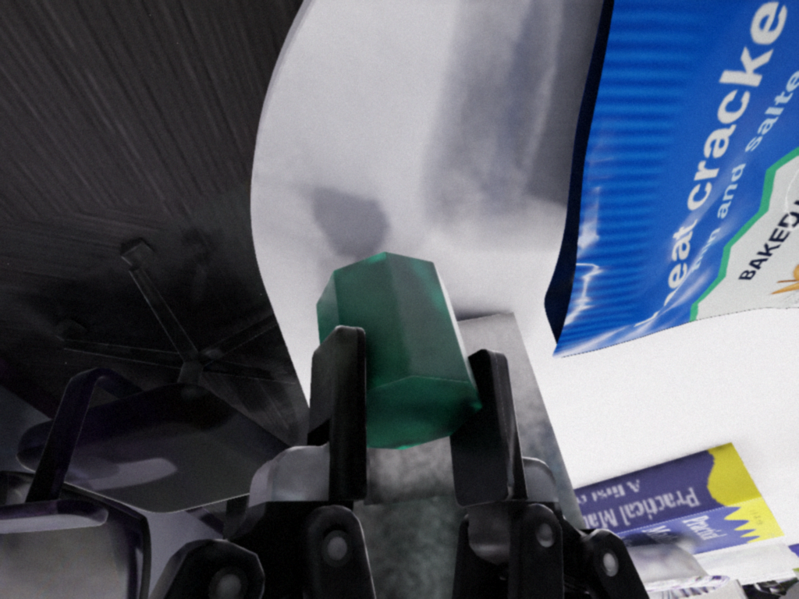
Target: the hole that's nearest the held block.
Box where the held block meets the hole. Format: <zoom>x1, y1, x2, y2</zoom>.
<zoom>200, 249, 550, 599</zoom>
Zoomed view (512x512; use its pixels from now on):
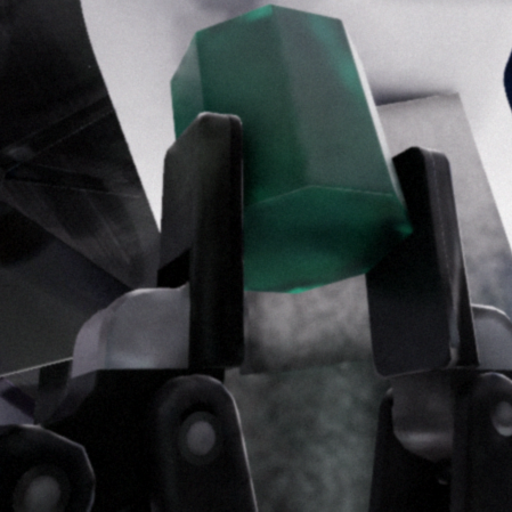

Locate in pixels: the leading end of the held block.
(313, 193)

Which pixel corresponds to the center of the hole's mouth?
(313, 273)

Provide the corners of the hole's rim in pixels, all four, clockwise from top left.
(226, 208), (376, 182), (414, 350), (239, 379)

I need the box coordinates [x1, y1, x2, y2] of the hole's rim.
[226, 182, 414, 379]

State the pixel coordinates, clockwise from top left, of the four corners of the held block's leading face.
(259, 130), (334, 103), (379, 270), (289, 298)

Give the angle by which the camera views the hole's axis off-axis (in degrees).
23 degrees

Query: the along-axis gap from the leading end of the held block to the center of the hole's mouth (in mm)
35.1 mm

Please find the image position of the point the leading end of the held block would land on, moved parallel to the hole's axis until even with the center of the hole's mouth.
(329, 260)

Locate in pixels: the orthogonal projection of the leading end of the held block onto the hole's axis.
(294, 208)

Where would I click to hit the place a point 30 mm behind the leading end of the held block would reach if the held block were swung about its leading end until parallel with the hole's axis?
(295, 113)

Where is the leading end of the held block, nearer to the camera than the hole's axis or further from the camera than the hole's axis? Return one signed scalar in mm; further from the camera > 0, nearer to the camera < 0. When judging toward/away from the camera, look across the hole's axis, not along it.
2.3

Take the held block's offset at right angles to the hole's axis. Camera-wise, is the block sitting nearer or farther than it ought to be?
farther

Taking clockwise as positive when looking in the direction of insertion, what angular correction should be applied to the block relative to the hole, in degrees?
3°

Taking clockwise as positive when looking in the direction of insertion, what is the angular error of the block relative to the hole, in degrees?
-3°

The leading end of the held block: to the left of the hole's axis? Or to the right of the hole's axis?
Right

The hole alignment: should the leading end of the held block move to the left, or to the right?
Left

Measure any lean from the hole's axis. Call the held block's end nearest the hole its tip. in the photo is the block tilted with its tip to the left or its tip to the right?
right

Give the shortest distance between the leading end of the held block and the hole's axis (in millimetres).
5.2 mm

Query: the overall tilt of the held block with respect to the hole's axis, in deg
12 degrees
